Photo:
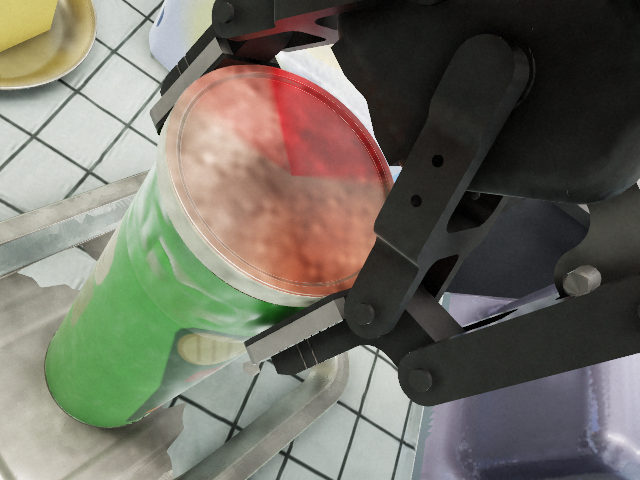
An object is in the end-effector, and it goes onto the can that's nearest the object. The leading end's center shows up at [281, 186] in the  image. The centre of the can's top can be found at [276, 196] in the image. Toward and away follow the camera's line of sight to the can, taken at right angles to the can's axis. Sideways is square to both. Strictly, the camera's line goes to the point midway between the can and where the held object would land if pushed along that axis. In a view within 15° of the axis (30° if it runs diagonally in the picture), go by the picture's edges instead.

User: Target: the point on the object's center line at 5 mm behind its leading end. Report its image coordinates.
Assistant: [290, 177]

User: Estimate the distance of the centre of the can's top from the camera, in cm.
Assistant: 16.8 cm

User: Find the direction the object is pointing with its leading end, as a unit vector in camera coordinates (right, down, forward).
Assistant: [-0.51, 0.40, 0.76]

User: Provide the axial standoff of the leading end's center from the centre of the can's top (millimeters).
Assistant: 8.8 mm

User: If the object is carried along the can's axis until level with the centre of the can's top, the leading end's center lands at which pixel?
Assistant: [267, 200]

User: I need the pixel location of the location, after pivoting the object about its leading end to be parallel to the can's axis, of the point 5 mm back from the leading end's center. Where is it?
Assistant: [290, 177]

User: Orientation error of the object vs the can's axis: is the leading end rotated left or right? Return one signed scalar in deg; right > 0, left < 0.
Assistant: 0

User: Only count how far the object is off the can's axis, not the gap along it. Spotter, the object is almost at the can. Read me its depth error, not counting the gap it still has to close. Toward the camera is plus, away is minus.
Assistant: +3.5 mm

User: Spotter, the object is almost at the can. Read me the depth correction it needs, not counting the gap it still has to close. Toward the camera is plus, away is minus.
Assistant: -3.5 mm

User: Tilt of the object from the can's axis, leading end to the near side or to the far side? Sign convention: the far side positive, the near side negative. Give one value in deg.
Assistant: 0

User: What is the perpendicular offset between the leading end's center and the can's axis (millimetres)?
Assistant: 3.6 mm
